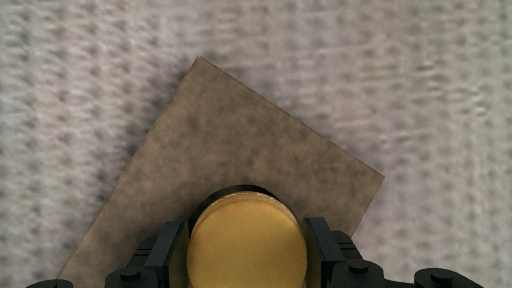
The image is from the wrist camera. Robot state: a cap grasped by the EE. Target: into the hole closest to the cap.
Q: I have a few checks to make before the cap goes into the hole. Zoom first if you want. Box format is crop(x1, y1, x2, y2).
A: crop(120, 38, 370, 288)
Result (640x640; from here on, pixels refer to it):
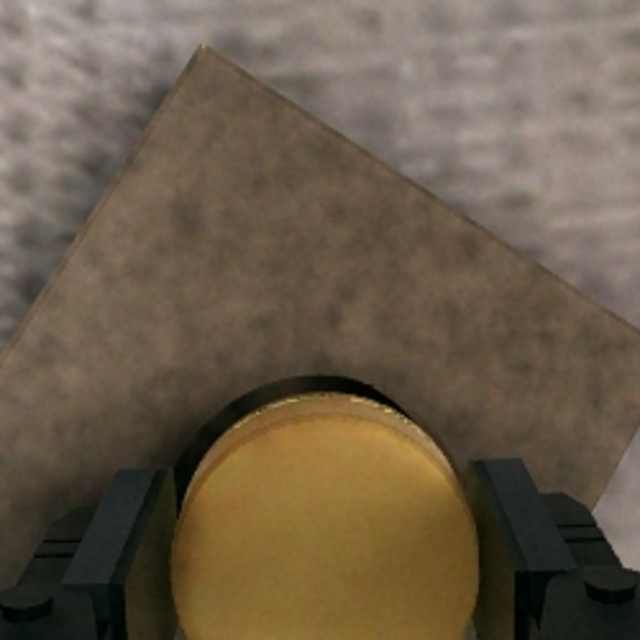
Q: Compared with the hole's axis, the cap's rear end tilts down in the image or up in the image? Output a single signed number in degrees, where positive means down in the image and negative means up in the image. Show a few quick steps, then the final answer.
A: Leading end at (324, 534)
10 mm back along its center line: (325, 554)
If it were straight, that would be at (338, 549)
The difference has a component of 4.8 px down in the image
At about 7.7 px/mm, that's 4.8 / 7.7 = 0.6 mm
Its rear end leans asin(0.6 / 10) = 3° that way, so its leading end points up in the image
=> +3
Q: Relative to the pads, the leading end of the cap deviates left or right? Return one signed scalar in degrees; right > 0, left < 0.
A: -1
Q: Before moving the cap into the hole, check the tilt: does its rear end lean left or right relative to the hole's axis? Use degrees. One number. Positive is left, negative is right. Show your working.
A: Leading end at (324, 534)
10 mm back along its center line: (325, 554)
If it were straight, that would be at (338, 549)
The difference has a component of 13.1 px left
At about 7.5 px/mm, that's 13.1 / 7.5 = 1.7 mm
Its rear end leans asin(1.7 / 10) = 10° that way, so its leading end points right
=> +10
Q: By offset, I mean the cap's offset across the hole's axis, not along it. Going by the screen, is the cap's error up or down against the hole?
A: The error is up on the screen.
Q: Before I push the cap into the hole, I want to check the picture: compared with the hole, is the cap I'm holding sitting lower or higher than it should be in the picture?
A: higher
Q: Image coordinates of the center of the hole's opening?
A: (317, 534)
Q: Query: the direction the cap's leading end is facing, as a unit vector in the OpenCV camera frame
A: [-0.04, -0.03, 1.00]
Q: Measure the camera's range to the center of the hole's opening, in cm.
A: 17.1 cm
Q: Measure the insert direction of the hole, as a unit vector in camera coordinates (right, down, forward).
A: [-0.21, 0.03, 0.98]
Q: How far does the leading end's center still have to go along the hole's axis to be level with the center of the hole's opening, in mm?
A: 4.3 mm
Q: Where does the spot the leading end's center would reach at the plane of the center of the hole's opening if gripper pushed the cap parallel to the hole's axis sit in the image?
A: (318, 528)
